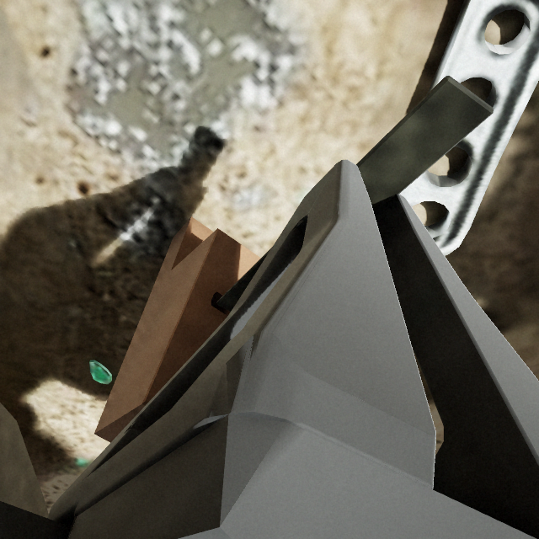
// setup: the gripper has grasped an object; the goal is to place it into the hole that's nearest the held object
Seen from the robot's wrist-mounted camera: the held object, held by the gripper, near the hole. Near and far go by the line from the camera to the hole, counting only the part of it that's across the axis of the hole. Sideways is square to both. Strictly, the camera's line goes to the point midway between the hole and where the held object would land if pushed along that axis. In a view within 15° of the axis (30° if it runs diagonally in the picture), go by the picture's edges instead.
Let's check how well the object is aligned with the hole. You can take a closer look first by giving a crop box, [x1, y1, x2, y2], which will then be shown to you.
[150, 250, 290, 390]
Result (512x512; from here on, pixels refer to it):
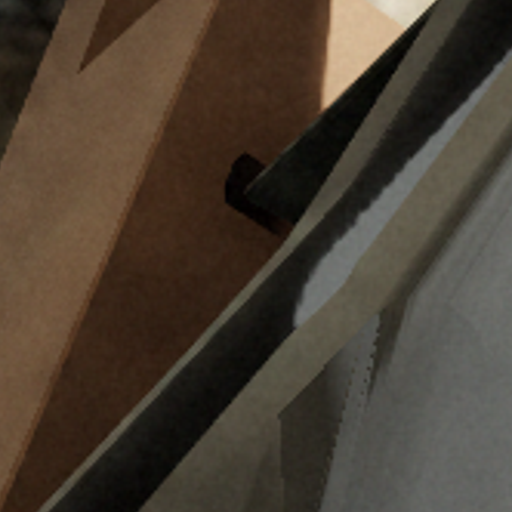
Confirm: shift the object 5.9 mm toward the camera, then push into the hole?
No. That move goes the wrong way. Tilt the object's back end 5° down in the image, pivoting on its leading end. Twist it 2° clockwise, as seen from its back end. Move the object 5.9 mm away from the camera. Then guide it straight in.
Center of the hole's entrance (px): (304, 222)
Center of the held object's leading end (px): (306, 226)
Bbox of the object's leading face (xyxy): [241, 188, 370, 263]
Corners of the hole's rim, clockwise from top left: (239, 148), (387, 244), (370, 295), (219, 199)
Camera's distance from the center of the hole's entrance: 17.3 cm
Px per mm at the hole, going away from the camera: 9.9
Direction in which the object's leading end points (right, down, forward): [-0.51, 0.48, 0.71]
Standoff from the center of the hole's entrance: 6.8 mm
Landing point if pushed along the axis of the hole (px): (258, 259)
